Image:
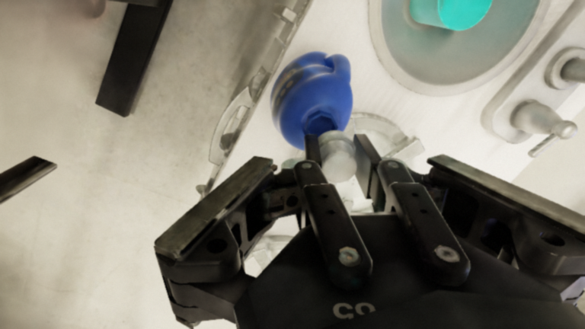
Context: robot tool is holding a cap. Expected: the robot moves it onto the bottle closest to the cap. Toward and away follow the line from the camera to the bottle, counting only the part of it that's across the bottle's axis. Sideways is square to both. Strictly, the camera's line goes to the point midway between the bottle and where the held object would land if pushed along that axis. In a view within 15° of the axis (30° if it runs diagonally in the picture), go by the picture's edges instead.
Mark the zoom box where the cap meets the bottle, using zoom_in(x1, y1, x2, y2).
zoom_in(290, 70, 390, 170)
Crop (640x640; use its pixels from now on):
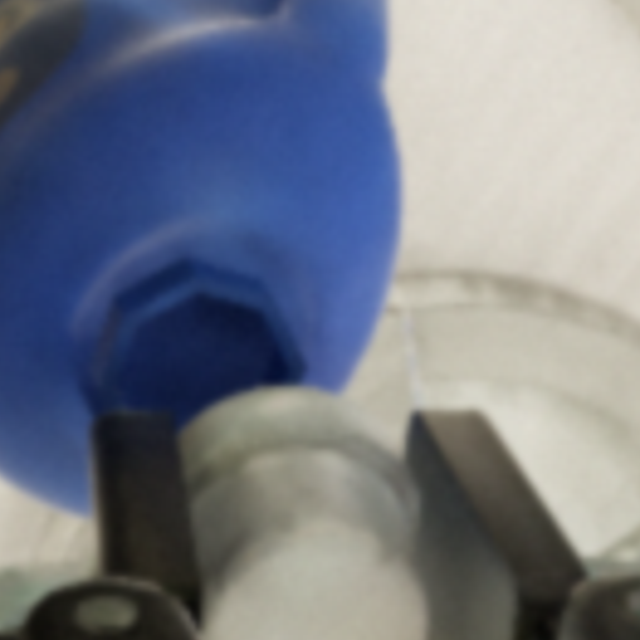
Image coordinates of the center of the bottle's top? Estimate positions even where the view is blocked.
x=202, y=379
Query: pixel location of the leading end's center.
x=277, y=501
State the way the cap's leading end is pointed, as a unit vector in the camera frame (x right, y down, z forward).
[-0.02, -0.52, 0.85]
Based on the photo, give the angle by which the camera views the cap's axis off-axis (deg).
30
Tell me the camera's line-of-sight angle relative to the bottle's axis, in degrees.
22
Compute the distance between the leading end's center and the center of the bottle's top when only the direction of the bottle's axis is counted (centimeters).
0.46
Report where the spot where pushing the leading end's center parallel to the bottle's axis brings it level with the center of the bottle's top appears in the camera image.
x=267, y=483
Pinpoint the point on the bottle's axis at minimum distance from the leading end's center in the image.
x=211, y=396
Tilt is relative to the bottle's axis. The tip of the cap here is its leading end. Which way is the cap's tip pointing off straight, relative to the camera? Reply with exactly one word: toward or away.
toward
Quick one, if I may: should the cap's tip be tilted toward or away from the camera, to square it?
Away
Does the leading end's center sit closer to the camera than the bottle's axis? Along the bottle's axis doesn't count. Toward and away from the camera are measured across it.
No
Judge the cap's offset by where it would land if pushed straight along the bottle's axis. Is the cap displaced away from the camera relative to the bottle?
Yes
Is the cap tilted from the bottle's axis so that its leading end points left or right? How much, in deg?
6° right
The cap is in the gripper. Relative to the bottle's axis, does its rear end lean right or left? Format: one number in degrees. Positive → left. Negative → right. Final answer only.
6
